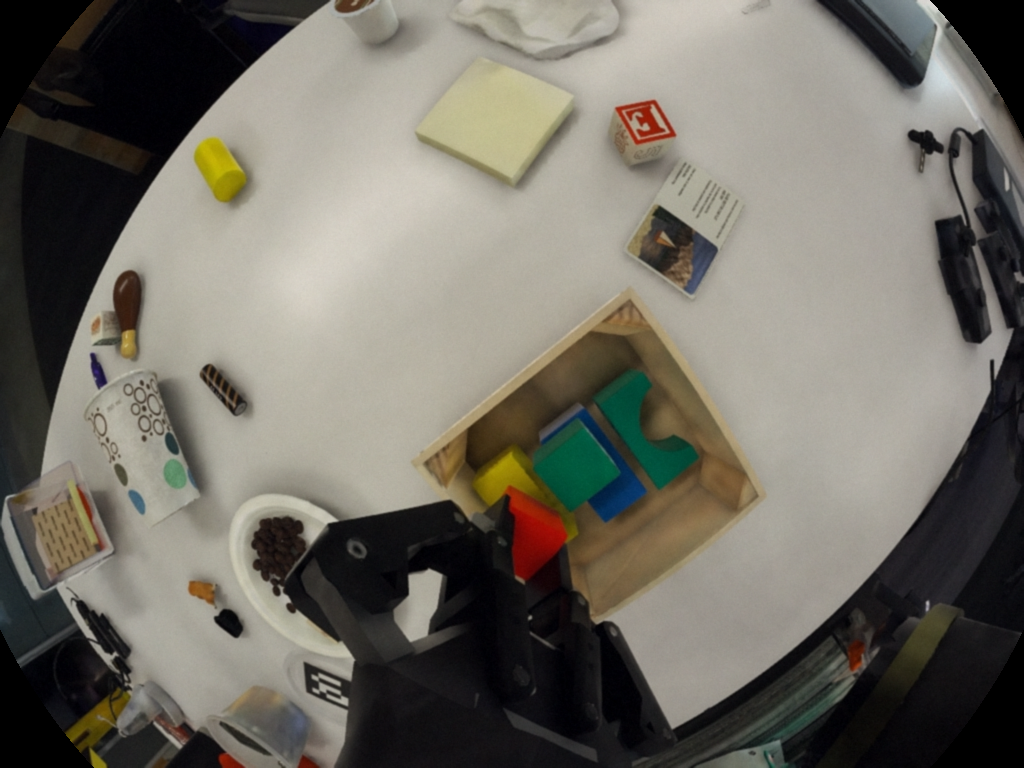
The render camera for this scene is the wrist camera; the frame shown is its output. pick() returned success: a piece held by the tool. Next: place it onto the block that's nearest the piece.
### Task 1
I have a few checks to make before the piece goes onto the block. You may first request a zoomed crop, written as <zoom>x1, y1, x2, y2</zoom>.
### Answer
<zoom>410, 410, 590, 590</zoom>
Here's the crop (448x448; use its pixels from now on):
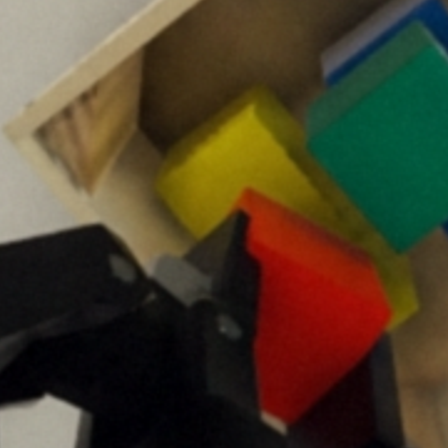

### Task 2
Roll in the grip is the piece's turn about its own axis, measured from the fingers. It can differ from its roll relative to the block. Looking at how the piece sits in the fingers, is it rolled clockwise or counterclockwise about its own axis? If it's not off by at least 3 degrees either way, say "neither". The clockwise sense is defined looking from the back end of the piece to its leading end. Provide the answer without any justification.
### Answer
counterclockwise

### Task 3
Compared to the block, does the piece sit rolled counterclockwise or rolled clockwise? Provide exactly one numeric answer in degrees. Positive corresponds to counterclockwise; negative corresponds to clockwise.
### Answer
+20

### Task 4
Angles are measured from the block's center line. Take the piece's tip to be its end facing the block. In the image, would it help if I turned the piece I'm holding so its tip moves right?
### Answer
Yes

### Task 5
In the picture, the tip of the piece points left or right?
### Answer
left

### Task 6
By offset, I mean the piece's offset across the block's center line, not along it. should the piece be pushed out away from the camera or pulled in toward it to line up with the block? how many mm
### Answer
pushed out away from the camera, 2.5 mm

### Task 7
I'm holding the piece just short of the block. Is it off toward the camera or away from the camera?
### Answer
It's off toward the camera.

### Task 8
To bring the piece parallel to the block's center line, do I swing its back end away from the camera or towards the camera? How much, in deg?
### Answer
1 degree away
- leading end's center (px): [271, 273]
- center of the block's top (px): [287, 251]
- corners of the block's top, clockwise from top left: [149, 187], [253, 109], [421, 309], [318, 378]
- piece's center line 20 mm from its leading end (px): [278, 315]
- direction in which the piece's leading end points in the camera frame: [-0.05, -0.06, 1.00]
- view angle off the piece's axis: 24 degrees
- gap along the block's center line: 17.8 mm
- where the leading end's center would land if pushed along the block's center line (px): [274, 240]
